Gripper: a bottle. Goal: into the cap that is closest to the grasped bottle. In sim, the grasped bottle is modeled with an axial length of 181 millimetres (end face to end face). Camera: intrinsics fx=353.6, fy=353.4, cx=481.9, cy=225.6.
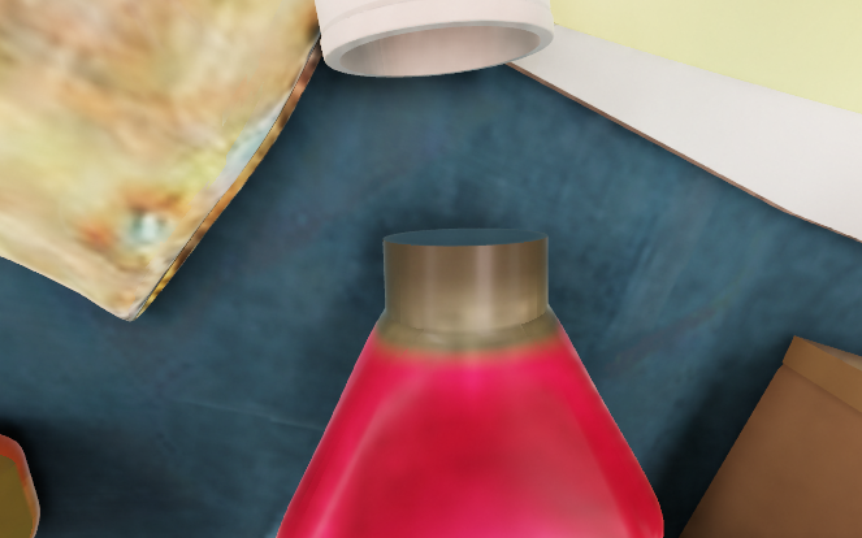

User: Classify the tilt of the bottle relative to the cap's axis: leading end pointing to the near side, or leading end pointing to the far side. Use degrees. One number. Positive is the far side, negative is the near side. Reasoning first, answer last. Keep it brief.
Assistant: If it were straight, the bottle would be seen about 106° from end-on
It's seen about 96° from end-on
Its tail end leans 106 - 96 = 10° to the near side, so its leading end points to the far side
=> 10

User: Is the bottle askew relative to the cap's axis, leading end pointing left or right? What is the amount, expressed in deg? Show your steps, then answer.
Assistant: Leading end at (466, 235)
50 mm back along its center line: (470, 452)
If it were straight, that would be at (491, 422)
The difference has a component of 23.7 px left
At about 4.15 px/mm, that's 23.7 / 4.15 = 5.7 mm
Its tail end leans asin(5.7 / 50) = 7° that way, so its leading end points right
=> right, 7°

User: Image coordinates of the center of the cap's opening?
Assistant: (442, 56)

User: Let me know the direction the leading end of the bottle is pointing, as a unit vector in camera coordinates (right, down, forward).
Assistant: [-0.01, -1.00, -0.08]

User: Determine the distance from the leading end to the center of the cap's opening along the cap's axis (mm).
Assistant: 35.9 mm

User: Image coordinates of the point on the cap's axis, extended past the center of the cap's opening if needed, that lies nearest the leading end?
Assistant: (466, 235)

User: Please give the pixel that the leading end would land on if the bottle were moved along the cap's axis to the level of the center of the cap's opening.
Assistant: (442, 56)

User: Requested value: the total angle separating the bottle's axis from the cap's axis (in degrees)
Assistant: 12°
